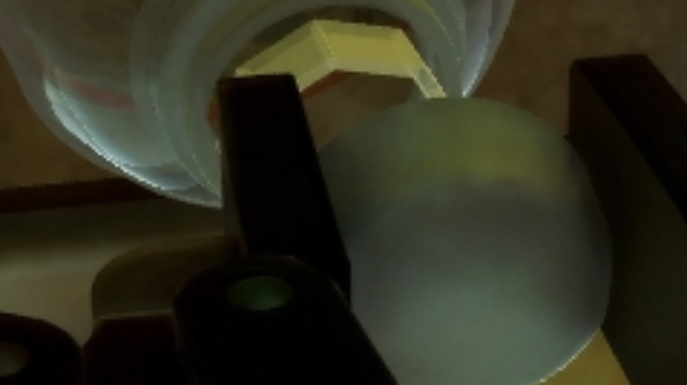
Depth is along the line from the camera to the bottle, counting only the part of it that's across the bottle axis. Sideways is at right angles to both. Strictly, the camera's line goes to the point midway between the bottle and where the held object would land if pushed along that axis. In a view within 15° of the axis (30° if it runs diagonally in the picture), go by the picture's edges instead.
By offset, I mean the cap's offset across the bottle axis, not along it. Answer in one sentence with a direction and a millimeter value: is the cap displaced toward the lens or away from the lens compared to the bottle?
It is displaced 3.1 mm away from the lens.
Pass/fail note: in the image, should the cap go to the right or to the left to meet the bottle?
To the left
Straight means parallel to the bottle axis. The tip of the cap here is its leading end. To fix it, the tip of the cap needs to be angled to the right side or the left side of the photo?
It needs to be angled to the left side.
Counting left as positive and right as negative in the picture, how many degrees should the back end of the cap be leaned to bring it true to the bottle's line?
-7°
